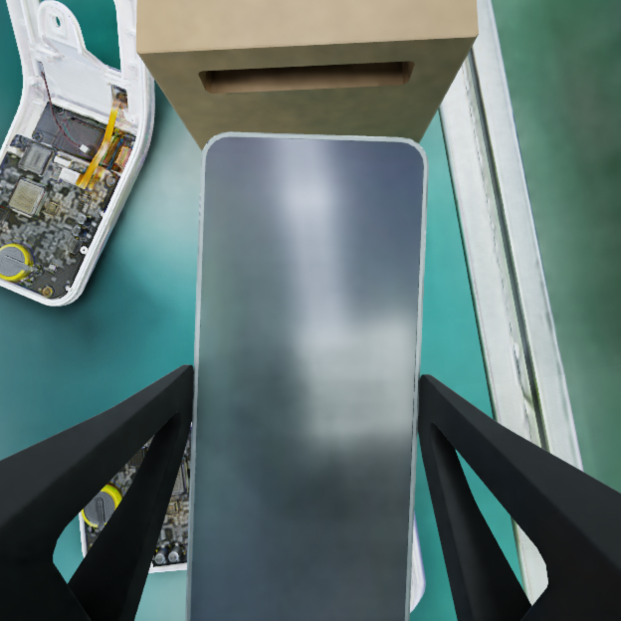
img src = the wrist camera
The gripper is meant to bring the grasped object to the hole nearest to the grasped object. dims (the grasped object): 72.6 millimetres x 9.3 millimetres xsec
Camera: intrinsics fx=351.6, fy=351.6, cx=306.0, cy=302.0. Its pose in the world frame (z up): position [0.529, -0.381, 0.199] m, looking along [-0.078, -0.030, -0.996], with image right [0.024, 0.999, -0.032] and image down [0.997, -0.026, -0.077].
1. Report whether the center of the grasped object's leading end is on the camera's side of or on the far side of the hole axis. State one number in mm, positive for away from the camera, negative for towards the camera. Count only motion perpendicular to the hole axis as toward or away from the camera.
-8.3
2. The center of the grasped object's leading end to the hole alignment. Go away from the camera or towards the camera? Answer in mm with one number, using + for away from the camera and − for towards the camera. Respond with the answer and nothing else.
8.3
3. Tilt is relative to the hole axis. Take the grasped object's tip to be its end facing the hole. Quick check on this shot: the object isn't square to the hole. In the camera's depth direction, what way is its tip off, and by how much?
Toward the camera, 5°
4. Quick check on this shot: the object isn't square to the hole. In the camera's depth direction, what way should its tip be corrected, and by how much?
Away from the camera, 5°
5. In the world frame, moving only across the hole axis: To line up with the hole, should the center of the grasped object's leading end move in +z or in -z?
-z
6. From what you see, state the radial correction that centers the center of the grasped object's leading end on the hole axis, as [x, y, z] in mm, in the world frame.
[0.0, -2.7, -8.3]
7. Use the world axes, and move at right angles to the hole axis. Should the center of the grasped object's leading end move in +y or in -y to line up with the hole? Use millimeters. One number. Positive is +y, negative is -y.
-2.7
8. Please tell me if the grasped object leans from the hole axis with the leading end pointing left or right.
Right
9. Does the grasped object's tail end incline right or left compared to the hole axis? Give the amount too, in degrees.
Left, 4 degrees
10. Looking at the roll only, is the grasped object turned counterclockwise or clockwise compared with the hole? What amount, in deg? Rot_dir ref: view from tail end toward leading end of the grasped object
Clockwise, 1 degree
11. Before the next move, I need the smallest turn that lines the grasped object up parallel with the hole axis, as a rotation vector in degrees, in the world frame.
[0, -5, 4]
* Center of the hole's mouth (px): (305, 78)
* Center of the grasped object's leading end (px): (315, 139)
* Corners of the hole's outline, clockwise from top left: (196, 71), (416, 60), (407, 84), (207, 93)
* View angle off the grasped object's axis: 66 degrees
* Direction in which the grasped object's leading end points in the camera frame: [0.04, -1.00, -0.01]
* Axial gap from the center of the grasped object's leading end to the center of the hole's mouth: 27.7 mm
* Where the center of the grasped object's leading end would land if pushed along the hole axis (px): (313, 60)
